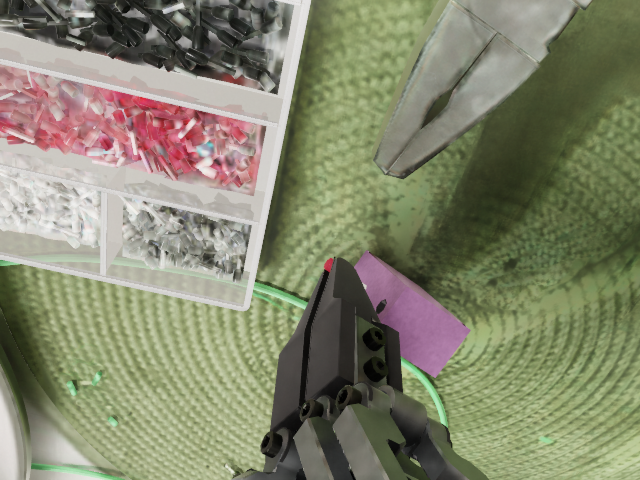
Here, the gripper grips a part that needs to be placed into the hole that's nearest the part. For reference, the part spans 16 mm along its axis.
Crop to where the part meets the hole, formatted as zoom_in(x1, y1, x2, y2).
zoom_in(320, 240, 420, 340)
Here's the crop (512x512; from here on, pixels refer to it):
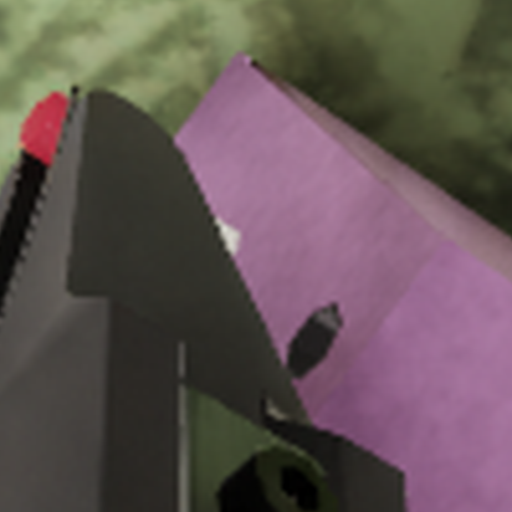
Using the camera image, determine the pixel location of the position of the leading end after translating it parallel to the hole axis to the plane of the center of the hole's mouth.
[304, 302]
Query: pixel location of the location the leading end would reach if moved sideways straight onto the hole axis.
[235, 290]
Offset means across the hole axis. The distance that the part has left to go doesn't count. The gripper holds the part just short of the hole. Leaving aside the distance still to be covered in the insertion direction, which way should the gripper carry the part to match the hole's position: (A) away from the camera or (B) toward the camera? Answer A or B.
B
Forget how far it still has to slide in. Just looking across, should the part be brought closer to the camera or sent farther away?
closer
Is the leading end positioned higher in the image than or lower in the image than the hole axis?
higher
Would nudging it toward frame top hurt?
Yes
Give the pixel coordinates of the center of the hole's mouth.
[312, 341]
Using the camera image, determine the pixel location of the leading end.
[228, 251]
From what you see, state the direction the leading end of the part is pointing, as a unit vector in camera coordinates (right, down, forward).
[0.78, 0.55, 0.29]
